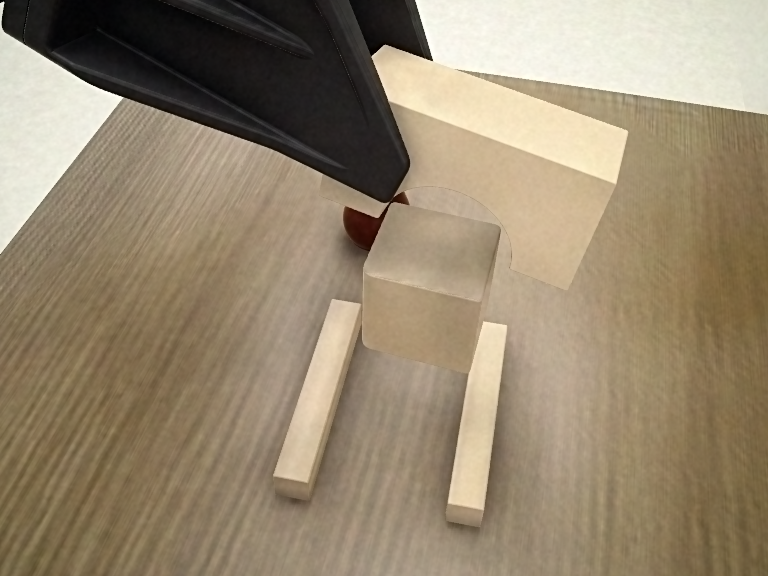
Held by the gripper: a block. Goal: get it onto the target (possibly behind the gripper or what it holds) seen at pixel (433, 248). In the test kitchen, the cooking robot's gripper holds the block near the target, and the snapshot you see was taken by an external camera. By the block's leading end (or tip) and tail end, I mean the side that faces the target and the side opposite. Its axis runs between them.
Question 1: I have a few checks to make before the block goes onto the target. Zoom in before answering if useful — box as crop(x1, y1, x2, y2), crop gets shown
crop(290, 40, 650, 400)
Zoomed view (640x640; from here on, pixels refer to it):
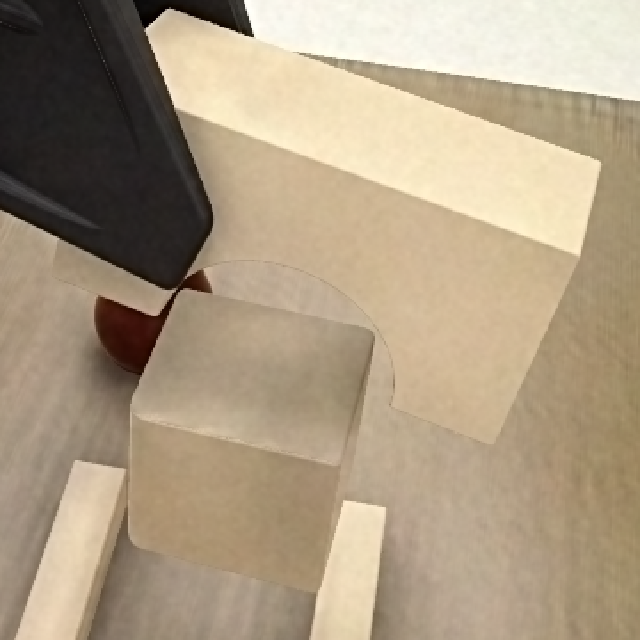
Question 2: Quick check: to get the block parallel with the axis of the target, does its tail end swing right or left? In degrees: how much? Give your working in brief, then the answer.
Leading end at (294, 310)
20 mm back along its center line: (336, 183)
If it were straight, that would be at (308, 193)
The difference has a component of 27.7 px right
At about 7.82 px/mm, that's 27.7 / 7.82 = 3.5 mm
Its tail end leans asin(3.5 / 20) = 10° that way, so its leading end points left
Final answer: Left, 10 degrees
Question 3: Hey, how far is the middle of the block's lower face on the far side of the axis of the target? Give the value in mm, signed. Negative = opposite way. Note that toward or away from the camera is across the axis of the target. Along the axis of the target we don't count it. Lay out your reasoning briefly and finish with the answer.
Leading end at (294, 310), target at (255, 369)
Gap along the axis ≈ 10.6 mm
Pushed straight on, it lands at (288, 365)
Its miss has a component of 7.2 px away from the camera
Scale that way ≈ 4.89 px/mm
Offset = 7.2 / 4.89 = 1.5 mm
Final answer: 1.5
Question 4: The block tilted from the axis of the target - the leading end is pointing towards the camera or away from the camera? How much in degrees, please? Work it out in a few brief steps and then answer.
Leading end at (294, 310)
20 mm back along its center line: (336, 183)
If it were straight, that would be at (308, 193)
The difference has a component of 17.2 px away from the camera
At about 4.78 px/mm, that's 17.2 / 4.78 = 3.6 mm
Its tail end leans asin(3.6 / 20) = 10° that way, so its leading end points towards the camera
Final answer: Towards, 10 degrees
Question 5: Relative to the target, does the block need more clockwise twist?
No.
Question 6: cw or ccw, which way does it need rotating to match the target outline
ccw
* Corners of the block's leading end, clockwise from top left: (124, 192), (522, 341), (492, 448), (49, 277)
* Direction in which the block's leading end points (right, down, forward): [-0.22, 0.77, 0.60]
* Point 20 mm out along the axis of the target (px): (265, 261)
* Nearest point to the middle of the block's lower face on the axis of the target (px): (260, 314)
